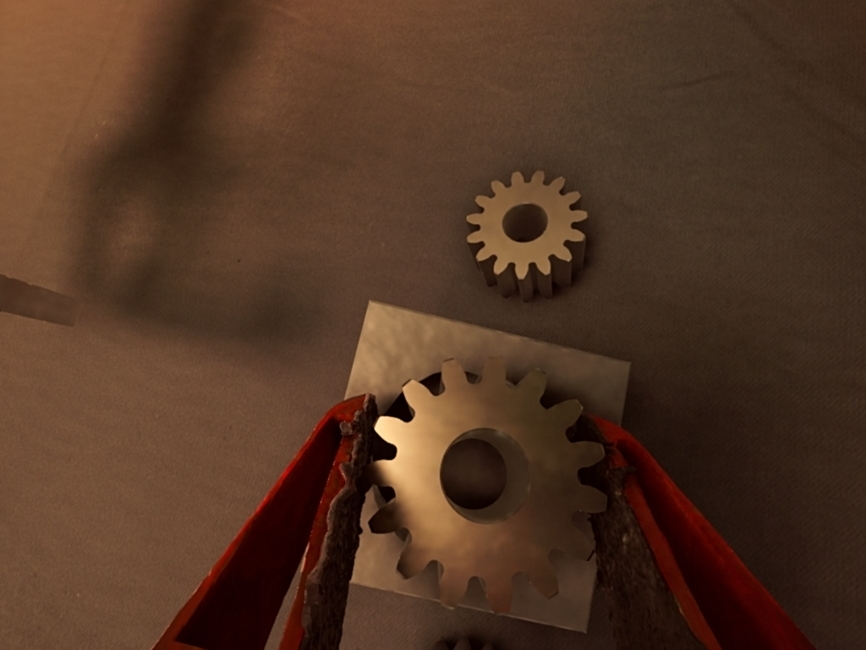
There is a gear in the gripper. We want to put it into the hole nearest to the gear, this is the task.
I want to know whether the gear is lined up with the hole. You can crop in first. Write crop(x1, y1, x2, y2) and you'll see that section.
crop(300, 290, 630, 620)
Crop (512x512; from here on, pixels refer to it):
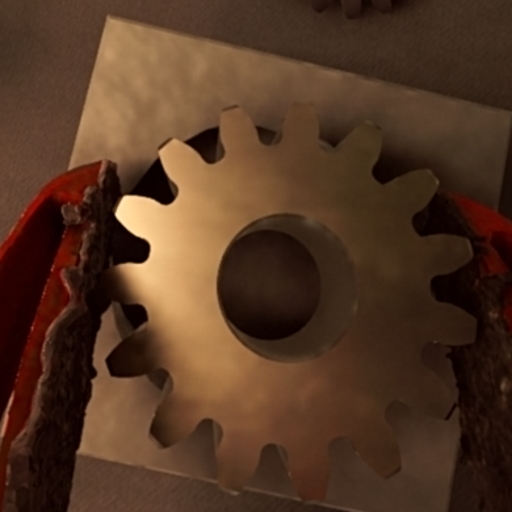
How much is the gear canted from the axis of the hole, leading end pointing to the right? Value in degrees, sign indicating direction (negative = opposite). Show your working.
Leading end at (268, 283)
20 mm back along its center line: (283, 285)
If it were straight, that would be at (296, 315)
The difference has a component of 12.0 px to the left
At about 8.51 px/mm, that's 12.0 / 8.51 = 1.4 mm
Its tail end leans asin(1.4 / 20) = 4° that way, so its leading end points to the right
Answer: 4
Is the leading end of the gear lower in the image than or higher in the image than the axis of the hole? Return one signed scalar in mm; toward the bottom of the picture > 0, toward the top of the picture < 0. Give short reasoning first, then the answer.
Leading end at (268, 283), hole at (254, 268)
Gap along the axis ≈ 4.2 mm
Pushed straight in, it lands at (263, 278)
Its miss has a component of 10.1 px toward the bottom of the picture
Scale that way ≈ 6.93 px/mm
Offset = 10.1 / 6.93 = 1.5 mm
Answer: 1.5
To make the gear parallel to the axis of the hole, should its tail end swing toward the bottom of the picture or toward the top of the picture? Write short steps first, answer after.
Leading end at (268, 283)
20 mm back along its center line: (283, 285)
If it were straight, that would be at (296, 315)
The difference has a component of 29.7 px toward the top of the picture
At about 8.93 px/mm, that's 29.7 / 8.93 = 3.3 mm
Its tail end leans asin(3.3 / 20) = 9° that way, so its leading end points toward the bottom of the picture
Answer: down
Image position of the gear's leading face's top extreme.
(264, 137)
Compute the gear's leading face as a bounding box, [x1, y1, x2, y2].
[121, 138, 415, 448]
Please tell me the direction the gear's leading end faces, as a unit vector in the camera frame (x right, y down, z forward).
[-0.01, 0.30, 0.96]
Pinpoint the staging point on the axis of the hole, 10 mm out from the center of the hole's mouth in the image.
(265, 280)
